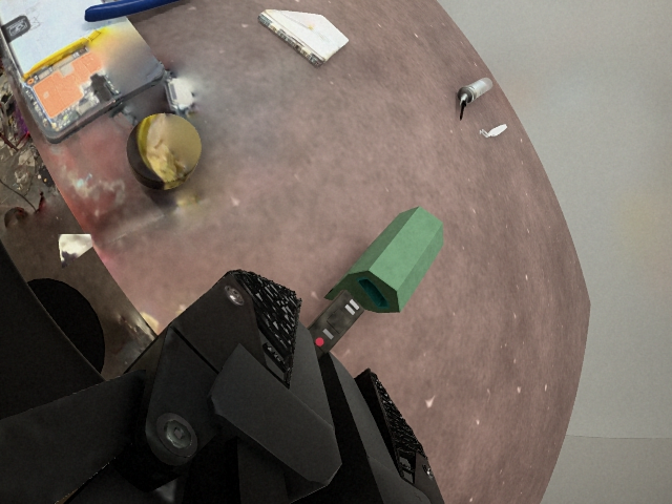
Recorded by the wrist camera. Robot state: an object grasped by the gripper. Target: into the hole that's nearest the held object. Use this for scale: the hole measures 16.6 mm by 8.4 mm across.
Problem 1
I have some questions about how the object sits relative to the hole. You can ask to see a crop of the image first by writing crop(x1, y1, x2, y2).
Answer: crop(270, 230, 420, 380)
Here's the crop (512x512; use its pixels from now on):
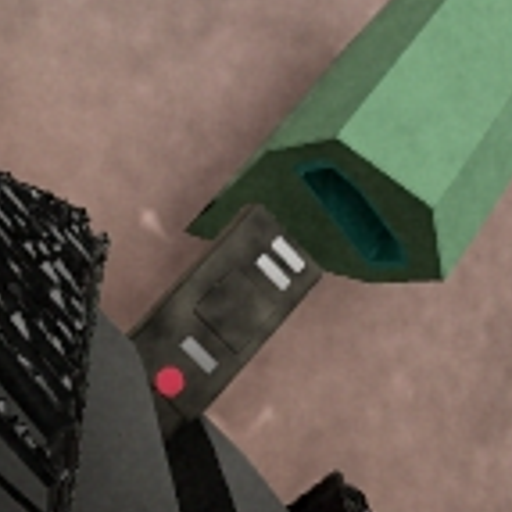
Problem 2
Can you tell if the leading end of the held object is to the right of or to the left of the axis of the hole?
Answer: left
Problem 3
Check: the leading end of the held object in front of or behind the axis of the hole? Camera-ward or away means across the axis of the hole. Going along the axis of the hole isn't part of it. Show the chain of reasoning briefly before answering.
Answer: Leading end at [287, 237], hole at [354, 216]
Gap along the axis ≈ 9.7 mm
Pushed straight in, it lands at [328, 186]
Its miss has a component of 7.3 px toward the viewer
Scale that way ≈ 3.91 px/mm
Offset = 7.3 / 3.91 = 1.9 mm
Final answer: in front
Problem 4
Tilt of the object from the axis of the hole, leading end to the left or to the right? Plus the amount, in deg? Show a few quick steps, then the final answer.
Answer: Leading end at [287, 237]
20 mm back along its center line: [183, 353]
If it were straight, that would be at [192, 353]
The difference has a component of 7.7 px to the left
At about 8.38 px/mm, that's 7.7 / 8.38 = 0.9 mm
Its back end leans asin(0.9 / 20) = 3° that way, so its leading end points to the right
Final answer: right, 3 deg
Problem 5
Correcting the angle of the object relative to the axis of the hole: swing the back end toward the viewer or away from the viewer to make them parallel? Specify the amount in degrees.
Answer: toward, 7 deg
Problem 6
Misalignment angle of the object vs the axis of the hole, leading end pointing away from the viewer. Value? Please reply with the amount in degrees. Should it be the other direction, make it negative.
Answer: -7
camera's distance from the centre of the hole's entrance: 14.2 cm
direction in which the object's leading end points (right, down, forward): [0.64, -0.65, 0.41]
